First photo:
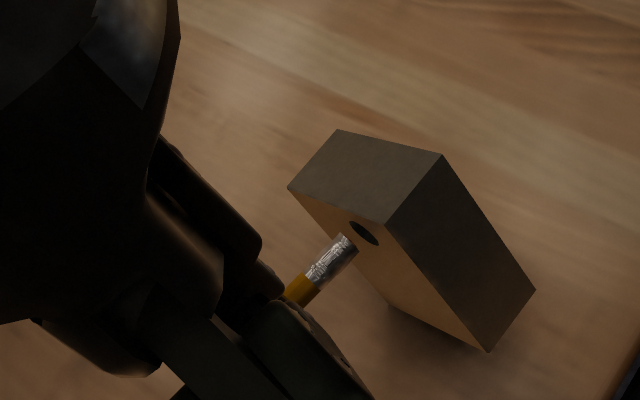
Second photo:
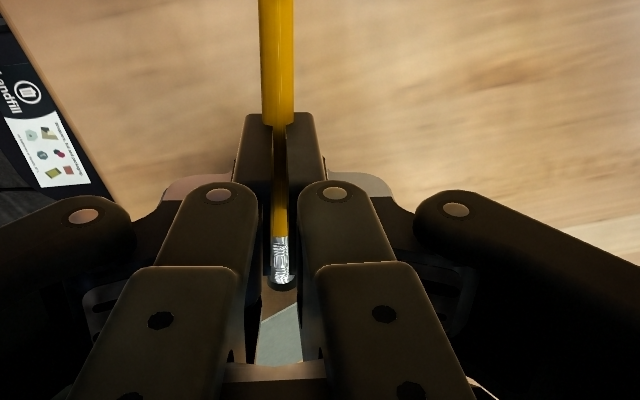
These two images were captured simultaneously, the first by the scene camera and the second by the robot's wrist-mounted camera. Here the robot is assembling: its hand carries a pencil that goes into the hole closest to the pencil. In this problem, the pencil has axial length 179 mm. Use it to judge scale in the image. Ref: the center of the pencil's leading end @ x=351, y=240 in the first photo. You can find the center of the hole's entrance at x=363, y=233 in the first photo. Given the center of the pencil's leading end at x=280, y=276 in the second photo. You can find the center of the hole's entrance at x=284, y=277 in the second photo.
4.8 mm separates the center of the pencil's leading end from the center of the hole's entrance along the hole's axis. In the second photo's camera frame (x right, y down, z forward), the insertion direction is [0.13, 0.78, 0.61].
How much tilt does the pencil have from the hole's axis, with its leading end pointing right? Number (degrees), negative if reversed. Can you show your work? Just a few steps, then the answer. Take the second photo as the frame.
Leading end at x=280, y=276
50 mm back along its center line: x=277, y=101
If it were straight, that would be at x=237, y=116
The difference has a component of 43.3 px right
At about 4.57 px/mm, that's 43.3 / 4.57 = 9.5 mm
Its tail end leans asin(9.5 / 50) = 11° that way, so its leading end points left
Answer: -11
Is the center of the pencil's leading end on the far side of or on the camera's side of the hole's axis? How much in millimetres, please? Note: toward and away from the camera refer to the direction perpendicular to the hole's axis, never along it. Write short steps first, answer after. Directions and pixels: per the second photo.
The second photo: leading end at x=280, y=276, hole at x=284, y=277
The first photo: leading end at x=351, y=240, hole at x=363, y=233
Let g be the gap along the axis, d the offset away from the second photo's camera, and s the offset to the right in the second photo
s ≈ -0.9 mm
In the second photo it looks 0.7 mm out along the axis: 0.69 g + 0.72 d = 0.7
In the first photo it looks 3.8 mm out along the axis: 0.97 g + 0.2 d + 0.14 s = 3.8
Solving: g = 4.8 mm, d = -3.6 mm
Answer: Camera's side, 3.6 mm
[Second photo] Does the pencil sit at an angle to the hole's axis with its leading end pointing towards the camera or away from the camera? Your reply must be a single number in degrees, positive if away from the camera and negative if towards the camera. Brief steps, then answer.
If it were straight, the pencil would be seen about 44° from end-on
It's seen about 51° from end-on
Its tail end leans 51 - 44 = 7° away from the camera, so its leading end points towards the camera
Answer: -7
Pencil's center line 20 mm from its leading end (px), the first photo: x=300, y=292
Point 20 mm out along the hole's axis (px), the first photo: x=319, y=287
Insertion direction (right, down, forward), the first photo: [0.63, -0.74, 0.24]
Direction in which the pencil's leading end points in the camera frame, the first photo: [0.70, -0.71, 0.03]
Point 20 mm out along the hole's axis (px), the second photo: x=271, y=226
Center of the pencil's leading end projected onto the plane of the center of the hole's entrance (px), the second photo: x=283, y=287
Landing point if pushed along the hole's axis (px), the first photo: x=361, y=227
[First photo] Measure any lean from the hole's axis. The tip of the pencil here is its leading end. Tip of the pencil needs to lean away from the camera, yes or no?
Yes
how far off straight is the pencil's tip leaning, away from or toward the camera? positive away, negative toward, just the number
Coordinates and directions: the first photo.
-12°
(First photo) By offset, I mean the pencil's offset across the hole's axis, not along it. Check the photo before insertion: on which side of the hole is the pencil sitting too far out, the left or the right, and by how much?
The left, 1.4 mm
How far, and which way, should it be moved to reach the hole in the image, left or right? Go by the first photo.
1.4 mm right
